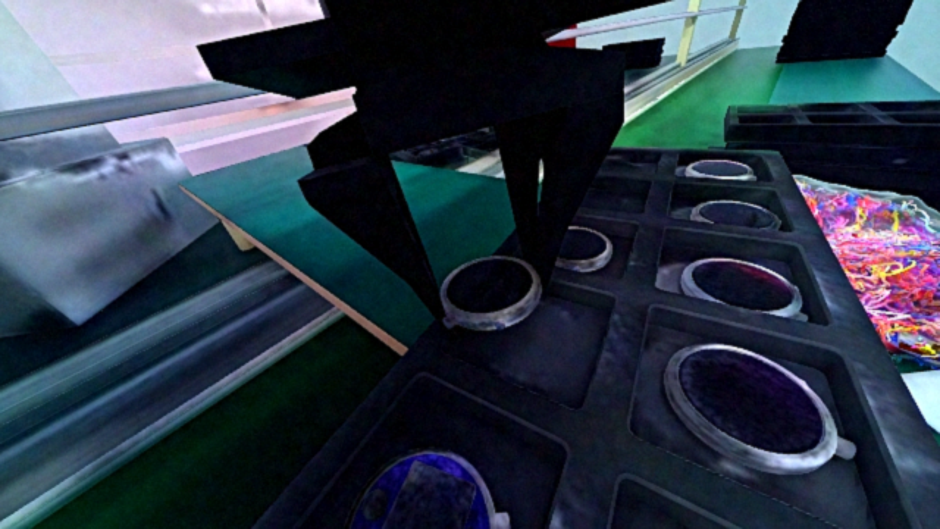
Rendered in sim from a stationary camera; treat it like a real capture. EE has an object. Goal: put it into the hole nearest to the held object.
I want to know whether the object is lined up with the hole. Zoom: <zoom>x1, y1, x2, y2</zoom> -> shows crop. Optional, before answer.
<zoom>290, 50, 720, 480</zoom>
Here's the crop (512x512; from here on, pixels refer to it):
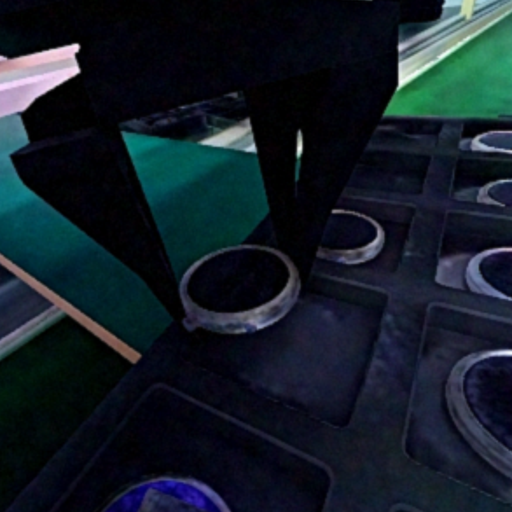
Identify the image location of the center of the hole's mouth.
(288, 321)
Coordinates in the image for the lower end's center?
(240, 292)
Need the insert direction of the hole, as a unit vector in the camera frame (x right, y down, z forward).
[0.12, 0.81, 0.58]
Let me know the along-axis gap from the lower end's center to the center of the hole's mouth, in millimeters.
11.0 mm
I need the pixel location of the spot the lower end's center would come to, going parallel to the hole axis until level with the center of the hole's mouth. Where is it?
(242, 313)
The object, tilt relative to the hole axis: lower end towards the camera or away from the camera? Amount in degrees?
towards, 1 deg
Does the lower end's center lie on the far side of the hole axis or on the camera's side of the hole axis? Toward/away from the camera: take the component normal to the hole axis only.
far side
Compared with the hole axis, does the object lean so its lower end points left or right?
right
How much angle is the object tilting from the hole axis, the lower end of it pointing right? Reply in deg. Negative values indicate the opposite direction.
4
